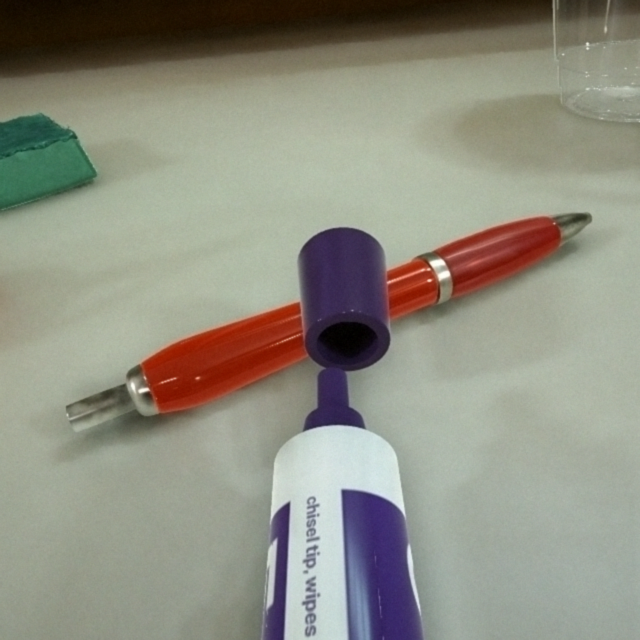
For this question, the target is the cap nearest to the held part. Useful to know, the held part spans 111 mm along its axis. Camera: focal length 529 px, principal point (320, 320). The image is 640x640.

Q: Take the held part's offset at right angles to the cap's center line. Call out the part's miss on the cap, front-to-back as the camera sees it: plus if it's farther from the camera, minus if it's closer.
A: -2.1 mm

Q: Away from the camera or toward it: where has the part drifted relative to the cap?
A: Toward it

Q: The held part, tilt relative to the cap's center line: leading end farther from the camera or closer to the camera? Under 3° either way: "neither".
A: farther

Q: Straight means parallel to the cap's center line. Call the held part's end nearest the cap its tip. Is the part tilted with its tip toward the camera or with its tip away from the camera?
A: It's tilted 6° with its tip away from the camera.

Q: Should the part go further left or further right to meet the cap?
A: right

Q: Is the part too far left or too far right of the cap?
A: left

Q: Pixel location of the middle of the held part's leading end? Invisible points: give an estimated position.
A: (331, 370)

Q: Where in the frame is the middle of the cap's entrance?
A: (347, 344)

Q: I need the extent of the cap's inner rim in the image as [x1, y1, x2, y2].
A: [316, 321, 378, 365]

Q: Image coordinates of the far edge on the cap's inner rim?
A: (348, 364)

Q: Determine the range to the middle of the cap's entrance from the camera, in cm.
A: 9.5 cm

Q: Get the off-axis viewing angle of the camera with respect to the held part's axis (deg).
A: 43

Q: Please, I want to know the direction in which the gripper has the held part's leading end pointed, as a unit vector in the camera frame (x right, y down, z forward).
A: [-0.01, -0.61, 0.79]

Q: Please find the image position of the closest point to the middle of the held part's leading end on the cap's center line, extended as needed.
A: (350, 377)

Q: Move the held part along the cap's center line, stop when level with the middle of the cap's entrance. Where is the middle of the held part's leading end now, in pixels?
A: (330, 337)

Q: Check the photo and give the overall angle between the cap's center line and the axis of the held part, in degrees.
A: 6
